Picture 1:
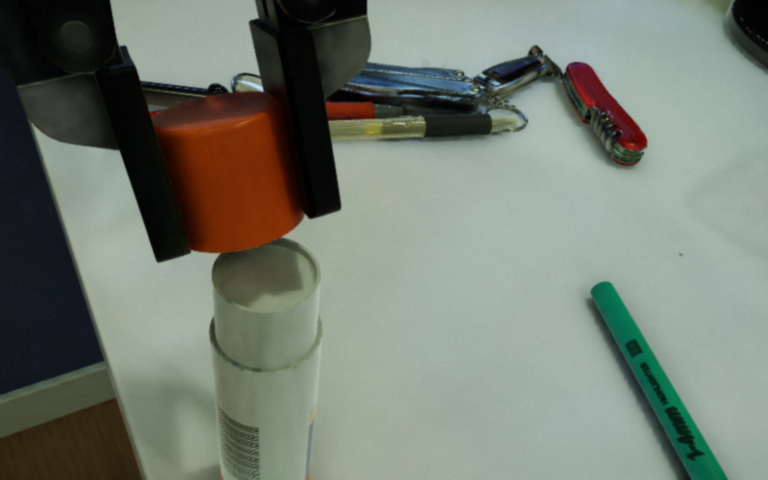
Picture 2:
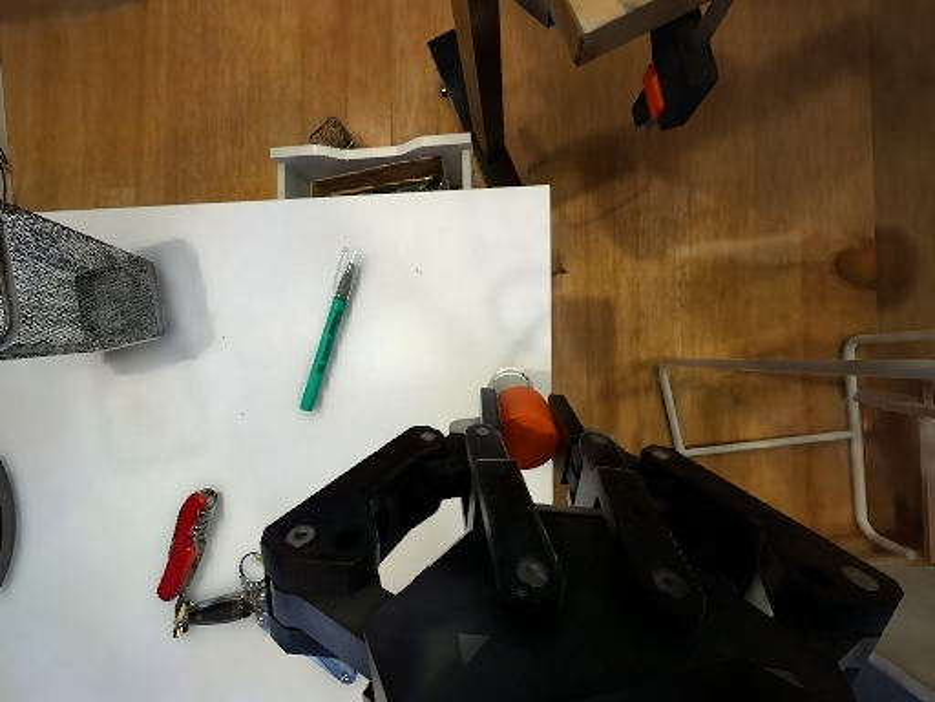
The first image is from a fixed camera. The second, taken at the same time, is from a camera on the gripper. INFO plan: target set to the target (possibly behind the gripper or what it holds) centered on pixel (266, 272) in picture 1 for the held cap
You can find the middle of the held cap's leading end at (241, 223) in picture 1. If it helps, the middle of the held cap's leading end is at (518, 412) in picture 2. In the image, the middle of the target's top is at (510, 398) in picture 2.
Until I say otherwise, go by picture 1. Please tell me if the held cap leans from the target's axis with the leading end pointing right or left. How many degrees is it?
right, 11 deg
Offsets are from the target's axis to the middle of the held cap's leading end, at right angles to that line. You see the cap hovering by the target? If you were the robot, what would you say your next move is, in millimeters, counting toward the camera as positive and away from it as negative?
+4 mm
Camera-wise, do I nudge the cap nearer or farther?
nearer
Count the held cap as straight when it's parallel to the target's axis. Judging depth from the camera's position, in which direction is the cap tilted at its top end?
Away from the camera's position
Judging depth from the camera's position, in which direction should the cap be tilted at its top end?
Toward the camera's position
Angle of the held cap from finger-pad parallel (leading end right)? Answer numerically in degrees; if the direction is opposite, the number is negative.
-1
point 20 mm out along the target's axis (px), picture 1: (266, 203)
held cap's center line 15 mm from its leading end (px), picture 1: (226, 157)
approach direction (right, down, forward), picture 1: [-0.12, 0.73, 0.67]
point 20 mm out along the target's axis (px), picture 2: (511, 403)
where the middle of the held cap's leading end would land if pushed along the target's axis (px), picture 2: (517, 409)
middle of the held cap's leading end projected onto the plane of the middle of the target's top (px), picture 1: (243, 260)
